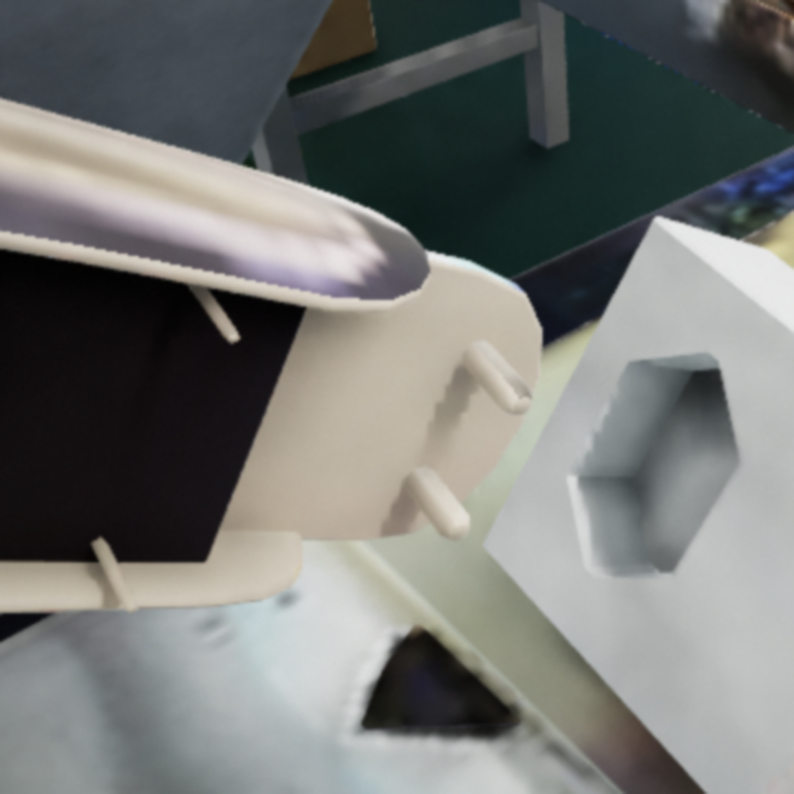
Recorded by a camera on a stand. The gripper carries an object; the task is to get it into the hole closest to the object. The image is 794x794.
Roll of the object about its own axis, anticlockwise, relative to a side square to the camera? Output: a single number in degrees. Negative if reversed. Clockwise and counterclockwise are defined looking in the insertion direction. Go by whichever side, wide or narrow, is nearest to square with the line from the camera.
-30
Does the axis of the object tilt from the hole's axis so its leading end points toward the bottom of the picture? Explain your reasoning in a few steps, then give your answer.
Leading end at [516, 421]
30 mm back along its center line: [210, 383]
If it were straight, that would be at [228, 399]
The difference has a component of 15.6 px toward the top of the picture
At about 13.25 px/mm, that's 15.6 / 13.25 = 1.2 mm
Its tail end leans asin(1.2 / 30) = 2° that way, so its leading end points toward the bottom of the picture
So: Yes
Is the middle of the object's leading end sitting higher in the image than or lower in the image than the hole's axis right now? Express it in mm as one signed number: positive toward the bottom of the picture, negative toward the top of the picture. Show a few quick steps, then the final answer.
Leading end at [516, 421], hole at [648, 469]
Gap along the axis ≈ 20.4 mm
Pushed straight in, it lands at [652, 431]
Its miss has a component of 37.9 px toward the top of the picture
Scale that way ≈ 9.21 px/mm
Offset = 37.9 / 9.21 = 4.1 mm
So: -4.1
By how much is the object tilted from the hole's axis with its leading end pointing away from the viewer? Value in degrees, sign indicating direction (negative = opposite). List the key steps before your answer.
Leading end at [516, 421]
30 mm back along its center line: [210, 383]
If it were straight, that would be at [228, 399]
The difference has a component of 20.8 px away from the viewer
At about 7.46 px/mm, that's 20.8 / 7.46 = 2.8 mm
Its tail end leans asin(2.8 / 30) = 5° that way, so its leading end points toward the viewer
So: -5
